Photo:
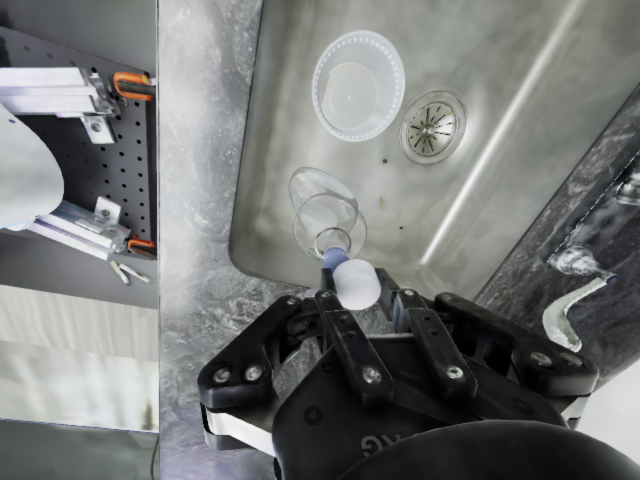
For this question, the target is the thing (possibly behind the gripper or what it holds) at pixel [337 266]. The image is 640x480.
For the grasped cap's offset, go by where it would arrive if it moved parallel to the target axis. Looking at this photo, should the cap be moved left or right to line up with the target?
It should be moved left.
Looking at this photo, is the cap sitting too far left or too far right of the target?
It's sitting too far right.
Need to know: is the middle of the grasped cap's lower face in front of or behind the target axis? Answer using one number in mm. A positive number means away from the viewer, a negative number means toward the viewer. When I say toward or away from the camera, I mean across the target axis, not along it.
11.9
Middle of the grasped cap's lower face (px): x=353, y=277
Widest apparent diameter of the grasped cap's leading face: 44 px
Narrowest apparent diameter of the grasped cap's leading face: 35 px
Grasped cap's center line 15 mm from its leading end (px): x=357, y=290
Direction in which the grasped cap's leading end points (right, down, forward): [-0.05, -0.46, 0.89]
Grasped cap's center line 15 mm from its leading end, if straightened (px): x=357, y=290
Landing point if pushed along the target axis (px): x=353, y=276
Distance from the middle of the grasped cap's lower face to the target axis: 15.3 mm
